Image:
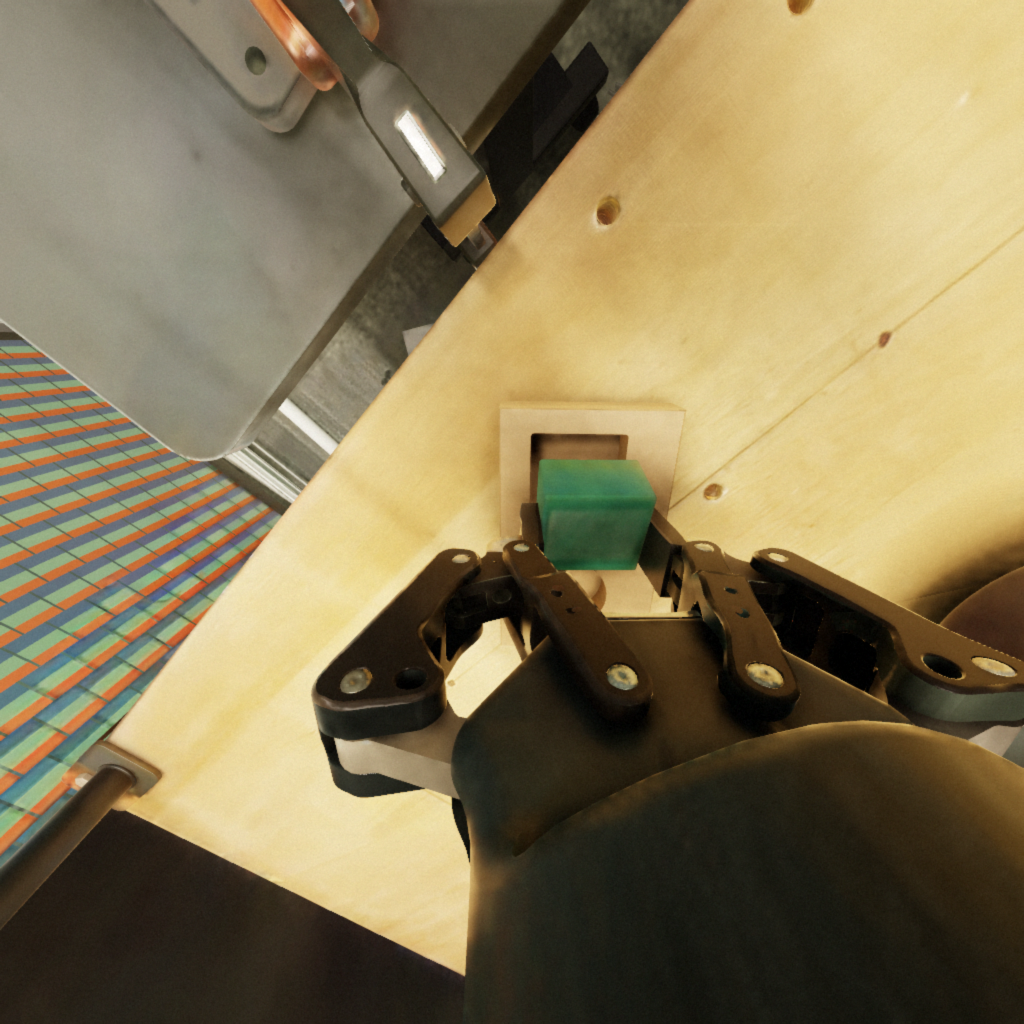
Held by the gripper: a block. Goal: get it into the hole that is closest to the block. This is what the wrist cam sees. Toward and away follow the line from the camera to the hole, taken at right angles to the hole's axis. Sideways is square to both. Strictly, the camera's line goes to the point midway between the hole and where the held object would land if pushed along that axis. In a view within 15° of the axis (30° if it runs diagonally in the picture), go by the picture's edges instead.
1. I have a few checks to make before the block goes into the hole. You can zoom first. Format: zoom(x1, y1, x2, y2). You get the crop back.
zoom(460, 380, 660, 580)
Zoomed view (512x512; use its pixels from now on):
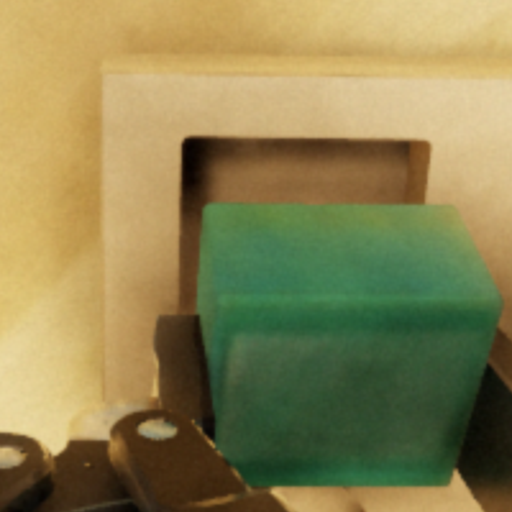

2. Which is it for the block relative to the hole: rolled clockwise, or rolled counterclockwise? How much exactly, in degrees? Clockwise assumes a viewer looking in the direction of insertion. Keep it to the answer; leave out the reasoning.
1° clockwise

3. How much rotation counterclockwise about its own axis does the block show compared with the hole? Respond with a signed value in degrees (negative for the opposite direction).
-1

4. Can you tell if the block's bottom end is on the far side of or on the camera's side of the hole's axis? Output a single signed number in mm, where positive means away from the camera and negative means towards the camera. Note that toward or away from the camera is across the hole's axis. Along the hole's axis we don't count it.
5

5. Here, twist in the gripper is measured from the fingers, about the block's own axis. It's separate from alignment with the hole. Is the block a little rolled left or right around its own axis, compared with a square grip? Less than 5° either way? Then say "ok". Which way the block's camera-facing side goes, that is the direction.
ok

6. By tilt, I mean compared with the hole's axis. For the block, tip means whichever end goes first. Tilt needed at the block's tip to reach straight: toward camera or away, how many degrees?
Away, 15°
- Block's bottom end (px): x=314, y=297
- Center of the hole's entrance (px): x=298, y=249
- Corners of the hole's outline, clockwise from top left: x=181, y=135, x=433, y=139, x=406, y=354, x=176, y=349
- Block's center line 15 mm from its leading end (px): x=330, y=354
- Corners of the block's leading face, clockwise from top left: x=202, y=198, x=457, y=200, x=411, y=382, x=189, y=382
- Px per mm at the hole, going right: 5.8
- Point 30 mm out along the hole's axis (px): x=319, y=315
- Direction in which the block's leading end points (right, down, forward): [-0.02, -0.62, 0.79]
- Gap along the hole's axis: 11 mm
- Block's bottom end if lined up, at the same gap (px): x=305, y=271
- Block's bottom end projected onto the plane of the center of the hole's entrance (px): x=307, y=274
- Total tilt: 15°
